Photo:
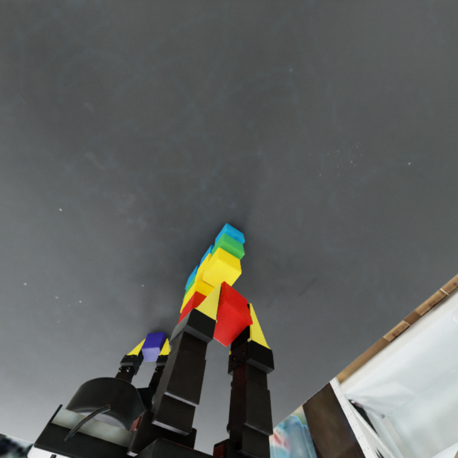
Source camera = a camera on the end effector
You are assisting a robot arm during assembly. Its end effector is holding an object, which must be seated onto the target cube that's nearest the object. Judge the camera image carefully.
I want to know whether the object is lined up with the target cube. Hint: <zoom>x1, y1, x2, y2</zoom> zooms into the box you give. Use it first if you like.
<zoom>140, 210, 270, 340</zoom>
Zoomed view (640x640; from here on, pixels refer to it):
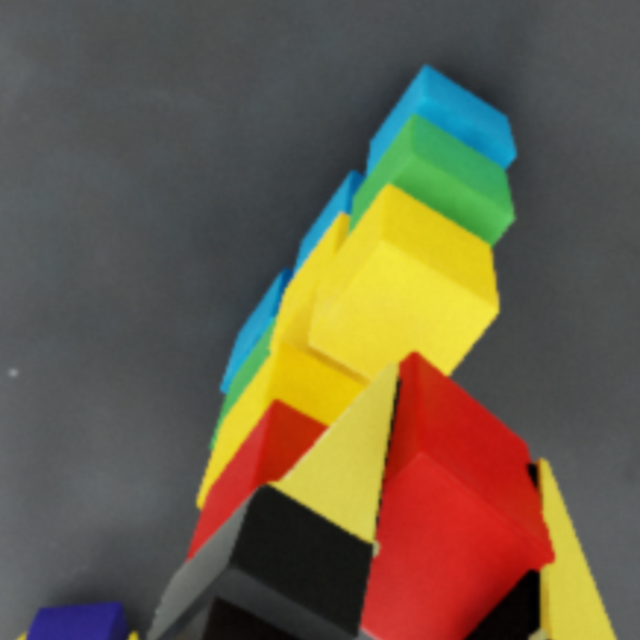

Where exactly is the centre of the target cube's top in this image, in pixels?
[403, 328]

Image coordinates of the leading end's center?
[415, 448]

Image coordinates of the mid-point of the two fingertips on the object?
[431, 447]

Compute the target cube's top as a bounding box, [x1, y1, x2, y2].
[304, 238, 502, 411]

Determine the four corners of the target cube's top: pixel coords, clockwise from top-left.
[382, 238], [502, 310], [422, 411], [304, 345]

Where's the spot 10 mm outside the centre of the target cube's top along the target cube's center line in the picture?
[401, 355]

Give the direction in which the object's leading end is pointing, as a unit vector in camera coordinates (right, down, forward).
[-0.07, -0.26, 0.96]

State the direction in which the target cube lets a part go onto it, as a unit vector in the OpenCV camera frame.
[-0.01, -0.31, 0.95]

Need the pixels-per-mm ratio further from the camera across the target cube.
4.1

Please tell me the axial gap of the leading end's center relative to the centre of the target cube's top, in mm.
28.2

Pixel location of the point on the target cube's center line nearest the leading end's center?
[399, 413]

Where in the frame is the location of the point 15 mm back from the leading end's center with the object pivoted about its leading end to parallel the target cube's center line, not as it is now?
[414, 508]

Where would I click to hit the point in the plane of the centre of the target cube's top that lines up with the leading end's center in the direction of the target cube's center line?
[416, 359]

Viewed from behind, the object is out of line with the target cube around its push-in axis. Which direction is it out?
Clockwise

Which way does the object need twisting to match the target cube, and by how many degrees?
Counterclockwise, 11°

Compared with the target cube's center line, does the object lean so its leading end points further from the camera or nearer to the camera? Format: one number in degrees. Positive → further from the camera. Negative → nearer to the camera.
+3

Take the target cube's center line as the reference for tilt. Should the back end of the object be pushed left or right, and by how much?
Left, 3°

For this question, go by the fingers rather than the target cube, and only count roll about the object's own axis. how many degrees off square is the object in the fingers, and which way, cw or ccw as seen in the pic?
10° cw

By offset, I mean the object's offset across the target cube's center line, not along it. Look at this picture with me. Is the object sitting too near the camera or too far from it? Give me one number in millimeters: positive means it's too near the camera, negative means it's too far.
-7.6 mm
